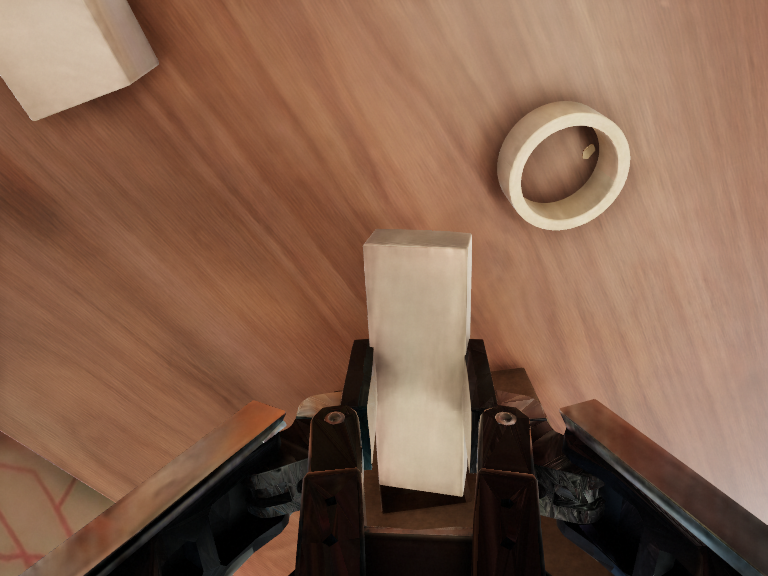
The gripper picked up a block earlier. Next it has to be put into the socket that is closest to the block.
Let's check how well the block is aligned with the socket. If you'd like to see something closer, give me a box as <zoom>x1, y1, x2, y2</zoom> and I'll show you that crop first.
<zoom>240, 160, 630, 550</zoom>
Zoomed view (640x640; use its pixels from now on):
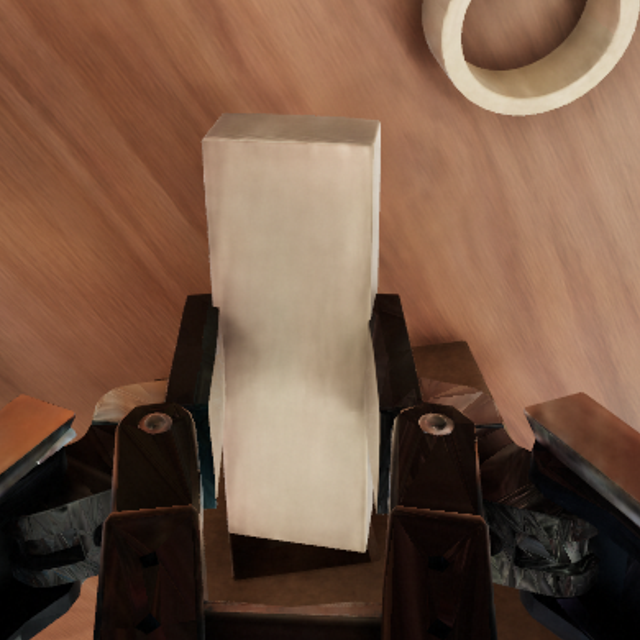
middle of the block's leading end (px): (301, 518)
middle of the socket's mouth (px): (301, 535)
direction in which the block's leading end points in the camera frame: [0.06, 0.91, 0.42]
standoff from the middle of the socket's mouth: 6.2 mm
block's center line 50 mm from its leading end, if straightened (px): (291, 347)
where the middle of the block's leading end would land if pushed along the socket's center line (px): (302, 536)

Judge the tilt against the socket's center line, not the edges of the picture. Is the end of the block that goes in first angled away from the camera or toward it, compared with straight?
toward

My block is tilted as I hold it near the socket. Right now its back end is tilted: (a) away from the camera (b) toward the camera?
a

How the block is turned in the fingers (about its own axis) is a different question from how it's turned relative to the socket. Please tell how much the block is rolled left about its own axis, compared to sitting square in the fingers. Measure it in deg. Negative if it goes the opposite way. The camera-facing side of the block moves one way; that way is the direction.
10

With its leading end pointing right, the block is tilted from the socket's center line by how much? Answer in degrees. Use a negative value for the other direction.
-1

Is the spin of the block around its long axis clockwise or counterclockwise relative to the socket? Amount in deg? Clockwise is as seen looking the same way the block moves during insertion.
clockwise, 18 degrees

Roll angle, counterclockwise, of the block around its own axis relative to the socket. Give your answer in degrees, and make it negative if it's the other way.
-18
